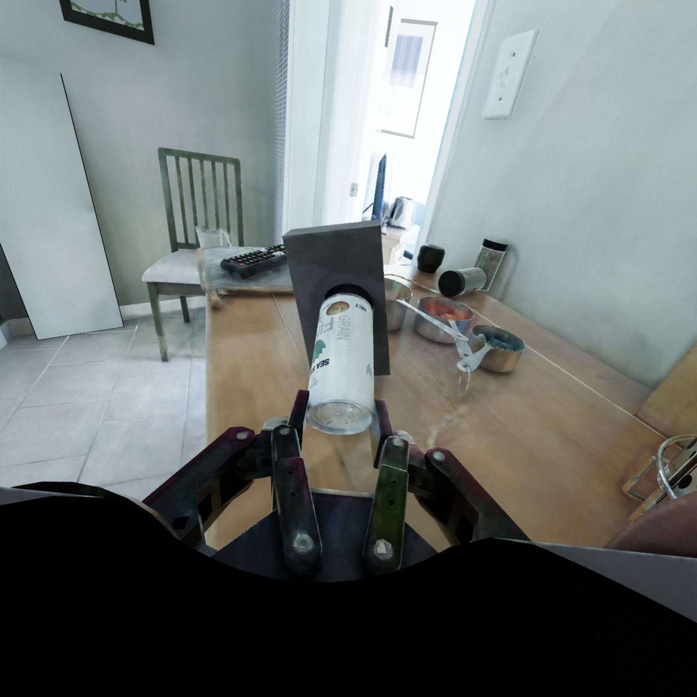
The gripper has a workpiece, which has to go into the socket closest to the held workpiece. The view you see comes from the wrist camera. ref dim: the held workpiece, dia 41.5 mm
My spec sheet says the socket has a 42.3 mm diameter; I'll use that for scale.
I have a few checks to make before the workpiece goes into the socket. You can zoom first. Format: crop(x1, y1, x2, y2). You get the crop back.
crop(230, 230, 430, 430)
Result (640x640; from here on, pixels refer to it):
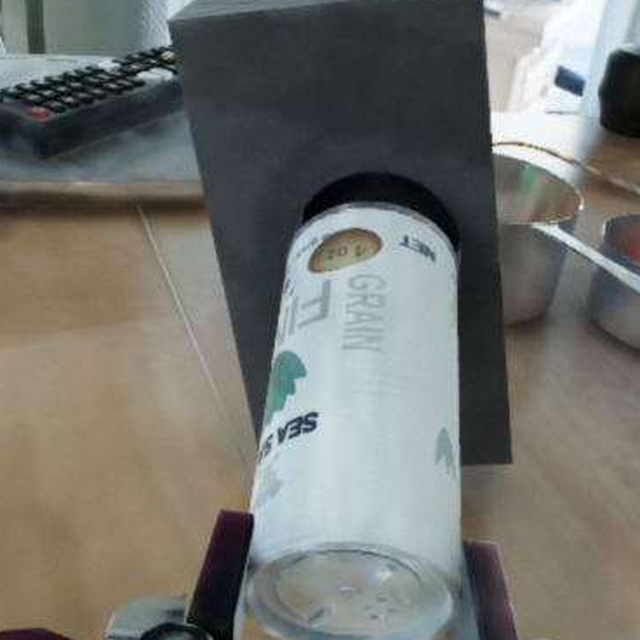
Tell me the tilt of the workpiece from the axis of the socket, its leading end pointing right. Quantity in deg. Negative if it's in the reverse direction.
-5
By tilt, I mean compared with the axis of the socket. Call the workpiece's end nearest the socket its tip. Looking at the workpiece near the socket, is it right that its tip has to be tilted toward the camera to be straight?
No
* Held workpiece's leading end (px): (372, 268)
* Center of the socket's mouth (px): (376, 252)
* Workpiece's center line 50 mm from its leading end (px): (361, 429)
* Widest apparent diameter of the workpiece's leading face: 172 px
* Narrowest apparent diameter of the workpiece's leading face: 128 px
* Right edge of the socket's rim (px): (458, 269)
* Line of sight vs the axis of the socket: 24 degrees
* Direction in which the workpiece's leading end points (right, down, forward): [0.04, -0.74, 0.67]
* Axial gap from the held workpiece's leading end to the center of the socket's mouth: 11 mm
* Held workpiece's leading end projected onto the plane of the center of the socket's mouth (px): (375, 250)
